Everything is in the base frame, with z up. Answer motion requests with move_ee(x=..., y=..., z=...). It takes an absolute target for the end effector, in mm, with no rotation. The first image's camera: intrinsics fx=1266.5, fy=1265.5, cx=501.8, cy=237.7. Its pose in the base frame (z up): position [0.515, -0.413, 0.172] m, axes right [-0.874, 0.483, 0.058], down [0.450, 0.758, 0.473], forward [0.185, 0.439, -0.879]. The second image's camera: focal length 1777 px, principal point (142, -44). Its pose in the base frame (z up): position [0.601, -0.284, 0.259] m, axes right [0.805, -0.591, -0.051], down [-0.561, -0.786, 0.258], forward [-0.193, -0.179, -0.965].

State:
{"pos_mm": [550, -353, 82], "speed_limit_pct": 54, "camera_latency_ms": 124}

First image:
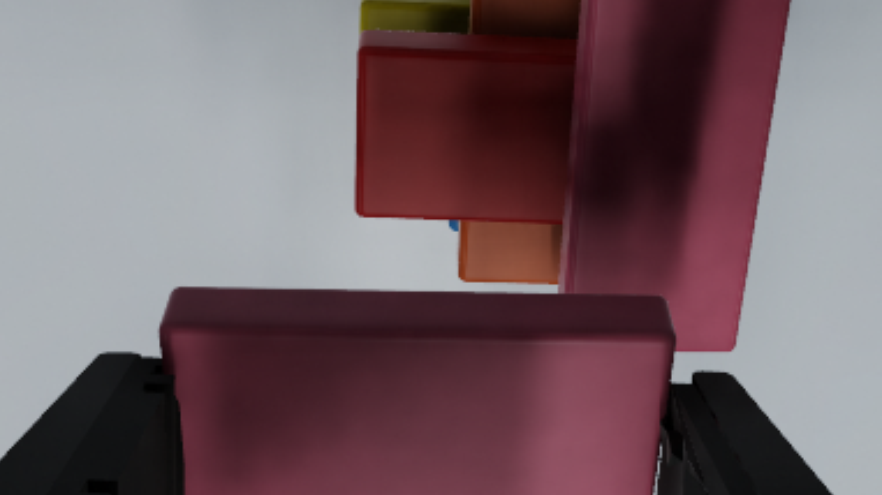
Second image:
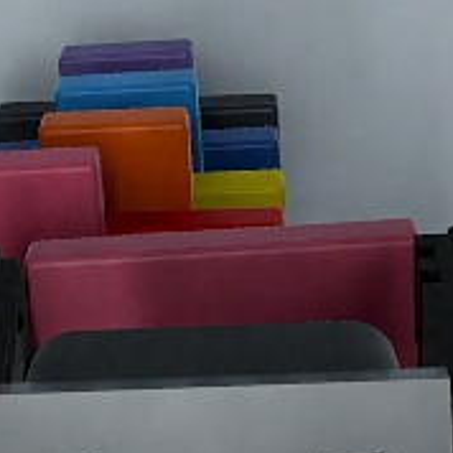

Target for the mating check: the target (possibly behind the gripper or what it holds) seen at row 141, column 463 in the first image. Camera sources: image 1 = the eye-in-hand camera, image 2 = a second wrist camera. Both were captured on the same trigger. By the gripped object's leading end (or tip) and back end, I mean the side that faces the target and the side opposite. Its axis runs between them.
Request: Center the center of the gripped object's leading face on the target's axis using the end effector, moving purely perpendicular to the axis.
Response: move_ee(x=540, y=-360, z=82)
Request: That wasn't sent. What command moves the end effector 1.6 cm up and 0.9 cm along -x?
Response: move_ee(x=541, y=-353, z=98)
